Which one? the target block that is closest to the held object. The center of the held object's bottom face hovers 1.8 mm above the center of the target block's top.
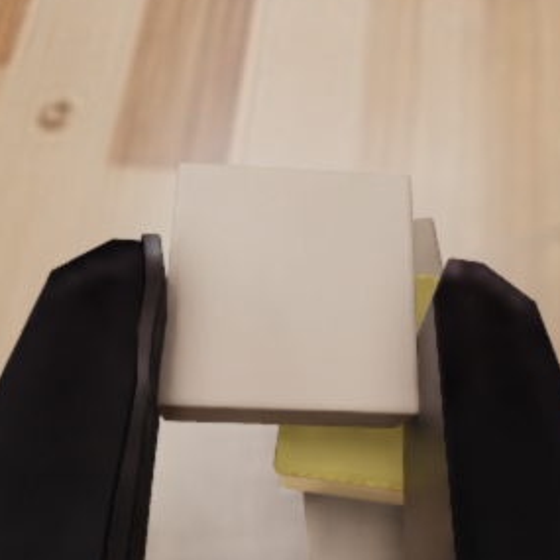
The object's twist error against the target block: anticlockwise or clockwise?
The twist error is anticlockwise.
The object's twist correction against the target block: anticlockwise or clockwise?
The twist correction is clockwise.
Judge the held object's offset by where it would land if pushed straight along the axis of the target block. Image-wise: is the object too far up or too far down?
Too far up
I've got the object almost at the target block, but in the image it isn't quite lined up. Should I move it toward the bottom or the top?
bottom
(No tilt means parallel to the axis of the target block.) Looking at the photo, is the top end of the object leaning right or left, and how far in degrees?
Right, 6°
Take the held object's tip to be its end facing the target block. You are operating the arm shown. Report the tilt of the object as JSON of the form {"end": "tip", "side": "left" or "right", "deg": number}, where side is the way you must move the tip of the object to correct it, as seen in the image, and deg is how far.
{"end": "tip", "side": "right", "deg": 6}
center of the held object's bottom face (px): [284, 308]
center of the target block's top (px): [398, 374]
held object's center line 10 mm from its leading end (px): [290, 289]
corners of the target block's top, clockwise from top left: [300, 257], [515, 283], [511, 507], [270, 473]
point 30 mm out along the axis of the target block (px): [425, 318]
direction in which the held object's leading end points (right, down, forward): [-0.10, 0.46, 0.88]
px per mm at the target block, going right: 7.7
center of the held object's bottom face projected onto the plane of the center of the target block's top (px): [284, 312]
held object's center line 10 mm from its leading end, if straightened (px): [281, 288]
